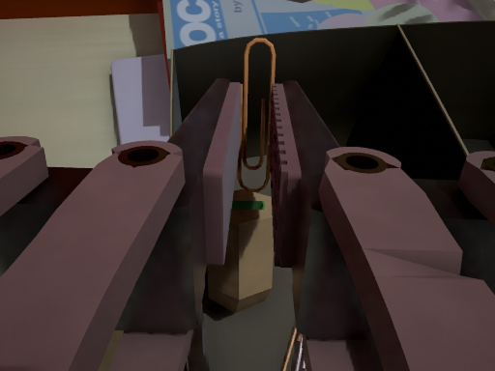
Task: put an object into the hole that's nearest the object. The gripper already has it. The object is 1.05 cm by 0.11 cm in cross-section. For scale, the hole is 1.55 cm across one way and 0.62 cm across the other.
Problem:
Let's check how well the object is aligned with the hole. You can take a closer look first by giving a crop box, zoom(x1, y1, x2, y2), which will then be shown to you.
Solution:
zoom(160, 70, 350, 260)
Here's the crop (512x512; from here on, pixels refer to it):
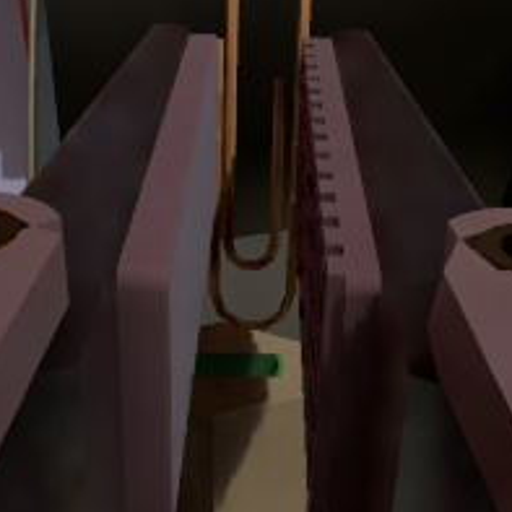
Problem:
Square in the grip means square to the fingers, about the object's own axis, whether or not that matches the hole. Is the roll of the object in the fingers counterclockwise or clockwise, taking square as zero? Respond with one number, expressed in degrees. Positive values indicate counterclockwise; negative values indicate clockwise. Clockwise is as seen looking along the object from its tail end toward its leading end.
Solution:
0
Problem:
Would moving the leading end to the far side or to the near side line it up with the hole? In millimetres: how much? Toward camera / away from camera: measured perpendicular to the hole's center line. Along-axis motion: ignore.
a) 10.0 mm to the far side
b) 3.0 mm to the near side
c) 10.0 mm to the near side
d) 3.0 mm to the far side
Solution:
d
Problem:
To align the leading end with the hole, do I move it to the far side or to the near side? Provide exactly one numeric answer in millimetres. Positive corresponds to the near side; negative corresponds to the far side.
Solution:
-3.0
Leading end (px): (251, 329)
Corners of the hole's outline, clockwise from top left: (160, 352), (278, 354), (279, 376), (155, 374)
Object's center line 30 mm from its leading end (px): (258, 83)
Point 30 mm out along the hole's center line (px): (218, 132)
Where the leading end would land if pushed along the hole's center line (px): (250, 375)
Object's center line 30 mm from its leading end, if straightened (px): (255, 83)
